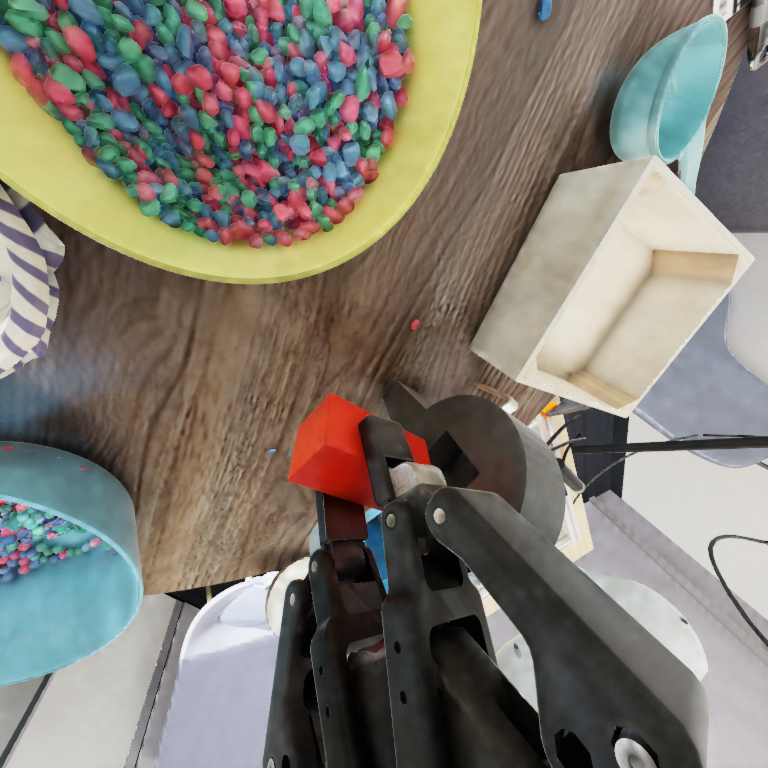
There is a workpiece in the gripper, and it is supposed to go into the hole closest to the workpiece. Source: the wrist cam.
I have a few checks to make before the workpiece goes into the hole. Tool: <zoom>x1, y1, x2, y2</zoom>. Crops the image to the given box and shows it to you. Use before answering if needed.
<zoom>210, 320, 490, 600</zoom>
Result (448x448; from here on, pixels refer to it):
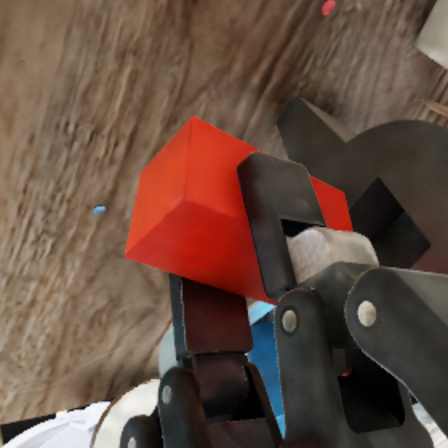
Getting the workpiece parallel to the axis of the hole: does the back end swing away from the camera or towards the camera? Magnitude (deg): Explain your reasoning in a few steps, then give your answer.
Leading end at [322, 251]
50 mm back along its center line: [190, 196]
If it were straight, that would be at [191, 198]
The difference has a component of 1.5 px away from the camera
At about 1.5 px/mm, that's 1.5 / 1.5 = 1.0 mm
Its back end leans asin(1.0 / 50) = 1° that way, so its leading end points towards the camera
=> Towards, 1°
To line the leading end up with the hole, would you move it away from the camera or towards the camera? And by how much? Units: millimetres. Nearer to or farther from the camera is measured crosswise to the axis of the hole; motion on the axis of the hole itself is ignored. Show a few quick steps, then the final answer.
Leading end at [322, 251], hole at [368, 245]
Gap along the axis ≈ 14.5 mm
Pushed straight in, it lands at [352, 263]
Its miss has a component of 8.8 px away from the camera
Scale that way ≈ 2.18 px/mm
Offset = 8.8 / 2.18 = 4.0 mm
=> Towards, 4.0 mm
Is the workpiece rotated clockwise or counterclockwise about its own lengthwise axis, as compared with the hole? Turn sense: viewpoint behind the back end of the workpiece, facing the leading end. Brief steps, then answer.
Across its leading end, its midline runs from [315, 213] to [329, 294]
Matched to the hole, that would run from [308, 221] to [338, 286]
So it's rolled about 16° clockwise
=> Clockwise
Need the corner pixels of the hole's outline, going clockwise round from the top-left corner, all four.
[378, 175], [432, 246], [357, 325], [318, 244]
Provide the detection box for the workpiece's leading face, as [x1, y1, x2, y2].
[289, 191, 364, 314]
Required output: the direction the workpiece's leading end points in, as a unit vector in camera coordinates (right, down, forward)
[0.77, 0.45, 0.46]
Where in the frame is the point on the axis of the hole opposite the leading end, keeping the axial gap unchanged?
[338, 232]
